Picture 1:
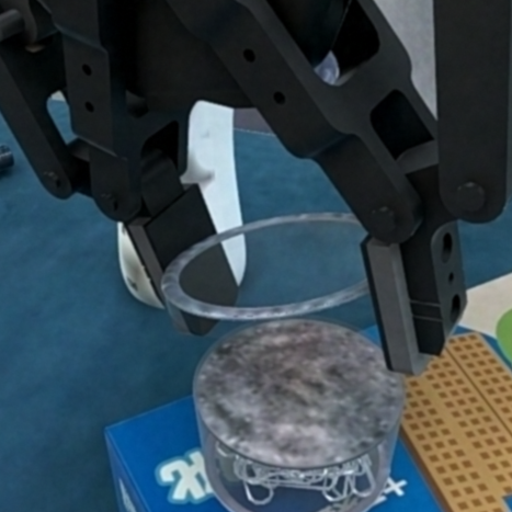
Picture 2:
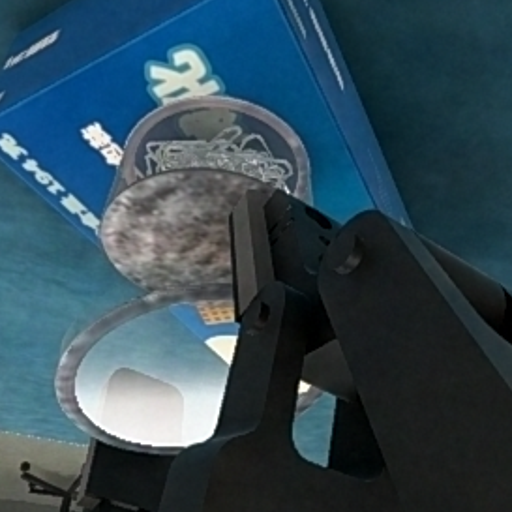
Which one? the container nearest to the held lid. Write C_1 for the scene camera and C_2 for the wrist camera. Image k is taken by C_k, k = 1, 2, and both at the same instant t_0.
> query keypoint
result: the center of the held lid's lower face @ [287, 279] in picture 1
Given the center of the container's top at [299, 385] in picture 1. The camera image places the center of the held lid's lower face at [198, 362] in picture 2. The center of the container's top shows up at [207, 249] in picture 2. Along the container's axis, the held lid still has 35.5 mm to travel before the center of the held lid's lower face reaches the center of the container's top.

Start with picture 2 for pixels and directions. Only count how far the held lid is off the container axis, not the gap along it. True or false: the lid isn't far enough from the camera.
True
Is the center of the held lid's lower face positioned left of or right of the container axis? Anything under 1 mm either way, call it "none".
none
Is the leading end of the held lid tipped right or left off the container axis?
Left
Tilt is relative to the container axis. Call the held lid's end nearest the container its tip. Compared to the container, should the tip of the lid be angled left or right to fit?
Right.
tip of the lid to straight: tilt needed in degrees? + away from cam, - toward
-10.8°
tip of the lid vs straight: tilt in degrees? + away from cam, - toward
+10.8°
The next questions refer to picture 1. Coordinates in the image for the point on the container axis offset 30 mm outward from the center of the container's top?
[302, 299]
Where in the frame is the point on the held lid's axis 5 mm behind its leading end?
[284, 261]
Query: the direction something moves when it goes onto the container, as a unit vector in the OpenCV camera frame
[-0.02, 0.81, 0.59]
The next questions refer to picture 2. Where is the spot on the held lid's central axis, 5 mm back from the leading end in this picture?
[200, 380]
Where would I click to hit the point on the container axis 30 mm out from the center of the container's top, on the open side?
[197, 348]
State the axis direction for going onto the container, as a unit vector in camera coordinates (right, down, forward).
[0.06, -0.81, 0.58]
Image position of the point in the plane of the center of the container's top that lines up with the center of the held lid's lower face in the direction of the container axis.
[211, 241]
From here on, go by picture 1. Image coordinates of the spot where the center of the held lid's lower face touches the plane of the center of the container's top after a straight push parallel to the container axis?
[285, 382]
